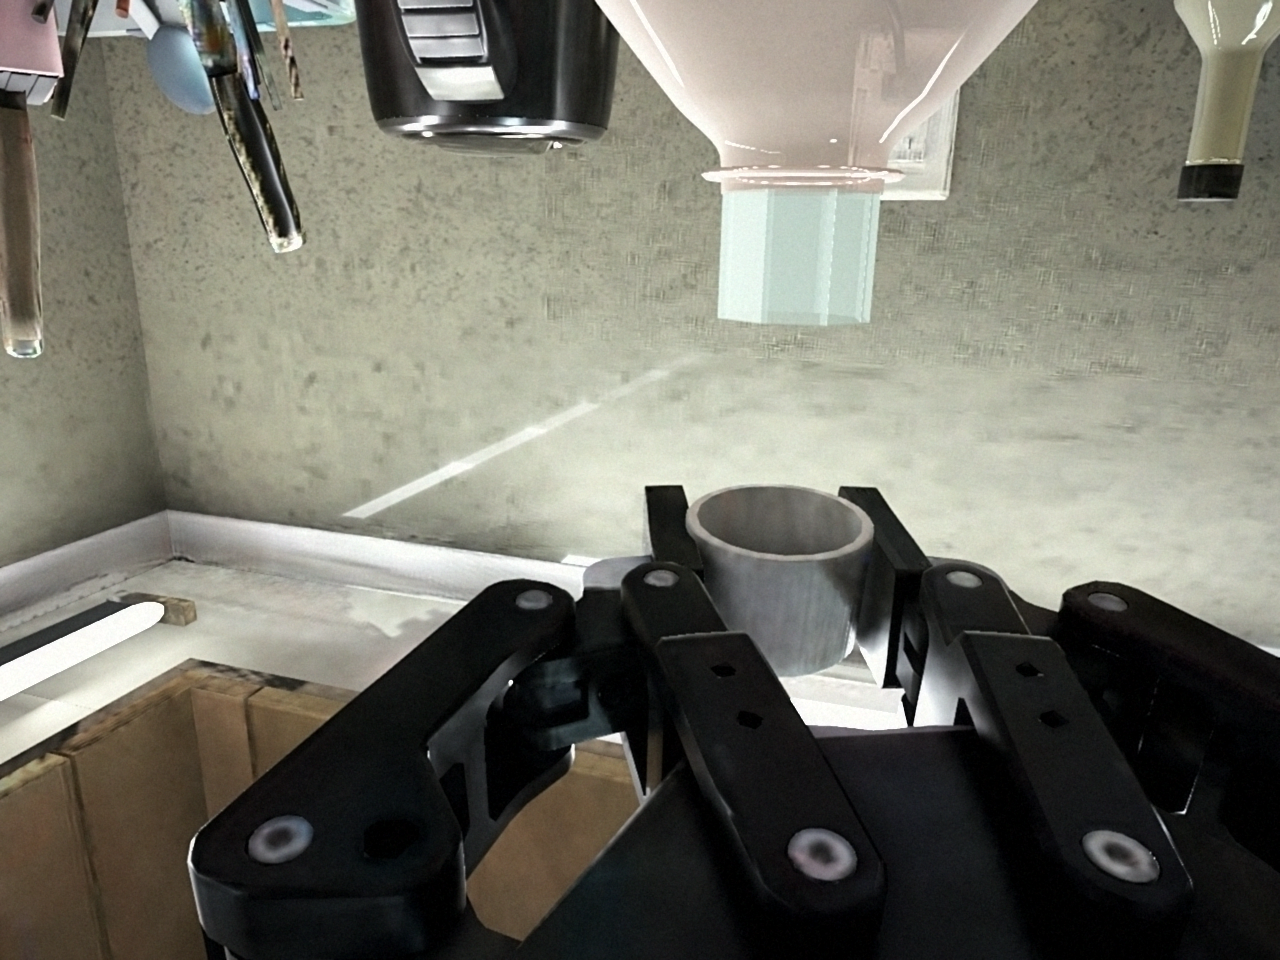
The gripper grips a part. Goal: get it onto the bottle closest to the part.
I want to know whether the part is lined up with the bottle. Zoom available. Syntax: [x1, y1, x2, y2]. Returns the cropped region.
[500, 120, 1020, 640]
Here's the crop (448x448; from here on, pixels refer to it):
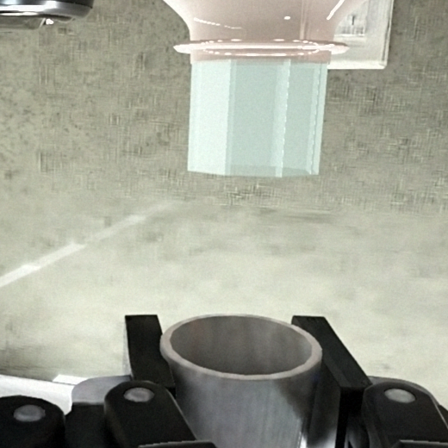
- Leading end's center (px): [240, 341]
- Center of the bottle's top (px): [251, 170]
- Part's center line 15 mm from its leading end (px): [234, 407]
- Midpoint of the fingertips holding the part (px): [219, 356]
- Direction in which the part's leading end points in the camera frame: [0.02, -0.92, -0.39]
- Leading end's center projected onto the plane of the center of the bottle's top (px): [251, 174]
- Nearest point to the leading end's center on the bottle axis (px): [241, 327]
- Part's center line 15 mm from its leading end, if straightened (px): [235, 411]
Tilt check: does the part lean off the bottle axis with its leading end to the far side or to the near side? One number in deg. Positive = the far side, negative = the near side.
-7
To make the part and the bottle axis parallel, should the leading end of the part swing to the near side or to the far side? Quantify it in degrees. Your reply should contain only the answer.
7° to the far side
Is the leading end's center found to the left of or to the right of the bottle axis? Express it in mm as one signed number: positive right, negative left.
0
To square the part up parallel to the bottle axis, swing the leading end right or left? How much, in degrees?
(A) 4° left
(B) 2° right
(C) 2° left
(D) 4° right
C
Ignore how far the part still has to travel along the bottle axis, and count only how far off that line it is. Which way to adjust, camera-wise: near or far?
Far.
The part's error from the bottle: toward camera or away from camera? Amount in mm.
Toward camera, 10 mm.
